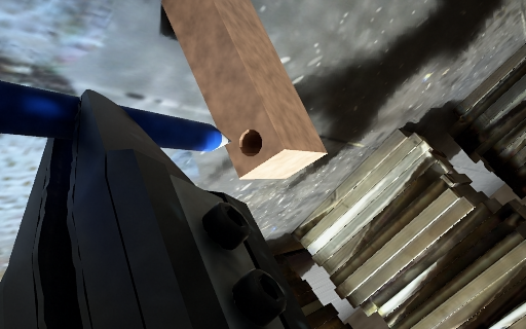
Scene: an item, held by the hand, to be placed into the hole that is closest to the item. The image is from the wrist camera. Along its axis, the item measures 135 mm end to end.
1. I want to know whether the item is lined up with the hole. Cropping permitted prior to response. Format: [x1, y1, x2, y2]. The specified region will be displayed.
[140, 80, 270, 210]
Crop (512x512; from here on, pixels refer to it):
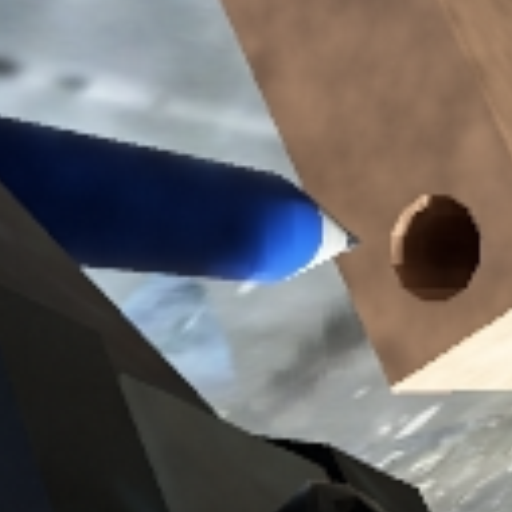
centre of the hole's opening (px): [435, 248]
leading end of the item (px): [357, 242]
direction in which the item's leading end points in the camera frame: [0.36, 0.02, 0.93]
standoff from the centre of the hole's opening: 11 mm
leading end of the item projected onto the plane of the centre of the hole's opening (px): [434, 249]
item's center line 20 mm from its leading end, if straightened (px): [182, 225]
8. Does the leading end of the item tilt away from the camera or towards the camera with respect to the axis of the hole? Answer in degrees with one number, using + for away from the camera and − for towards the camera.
+10
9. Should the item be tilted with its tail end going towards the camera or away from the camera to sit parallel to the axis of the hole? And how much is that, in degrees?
away, 10°
